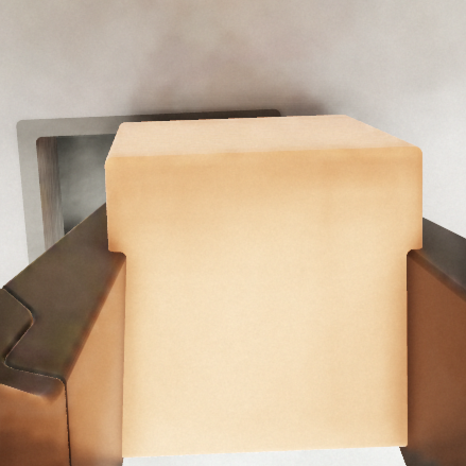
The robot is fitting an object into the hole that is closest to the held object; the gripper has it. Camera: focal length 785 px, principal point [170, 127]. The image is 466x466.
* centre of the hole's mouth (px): [154, 238]
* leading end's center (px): [236, 229]
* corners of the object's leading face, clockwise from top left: [119, 122], [348, 113], [350, 332], [128, 341]
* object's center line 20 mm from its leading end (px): [252, 267]
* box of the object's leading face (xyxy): [119, 113, 350, 341]
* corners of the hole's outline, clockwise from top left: [35, 137], [263, 127], [267, 334], [53, 342]
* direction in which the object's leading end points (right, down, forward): [-0.02, -0.12, 0.99]
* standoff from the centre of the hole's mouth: 4.5 mm
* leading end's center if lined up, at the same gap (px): [154, 249]
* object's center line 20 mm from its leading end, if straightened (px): [249, 283]
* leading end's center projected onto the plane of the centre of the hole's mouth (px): [234, 219]
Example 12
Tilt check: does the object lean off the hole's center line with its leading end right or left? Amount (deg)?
1.4° left
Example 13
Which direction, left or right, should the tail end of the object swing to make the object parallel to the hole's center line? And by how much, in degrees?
1.4° left
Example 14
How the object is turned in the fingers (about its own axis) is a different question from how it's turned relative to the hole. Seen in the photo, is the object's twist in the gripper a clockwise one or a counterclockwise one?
It's a counterclockwise twist.
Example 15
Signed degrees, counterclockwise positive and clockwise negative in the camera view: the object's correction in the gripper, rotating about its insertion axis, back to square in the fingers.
-1.7°
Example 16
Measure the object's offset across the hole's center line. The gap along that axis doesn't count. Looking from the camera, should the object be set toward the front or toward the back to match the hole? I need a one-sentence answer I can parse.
It should be set toward the back.
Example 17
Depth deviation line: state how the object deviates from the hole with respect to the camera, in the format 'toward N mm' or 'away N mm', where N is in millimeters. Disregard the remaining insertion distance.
toward 2.1 mm
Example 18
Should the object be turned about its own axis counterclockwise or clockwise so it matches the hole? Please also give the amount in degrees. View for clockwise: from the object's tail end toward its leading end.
0.5° counterclockwise
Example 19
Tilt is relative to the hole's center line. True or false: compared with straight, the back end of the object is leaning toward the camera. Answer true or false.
true
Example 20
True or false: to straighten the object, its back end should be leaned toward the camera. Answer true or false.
false
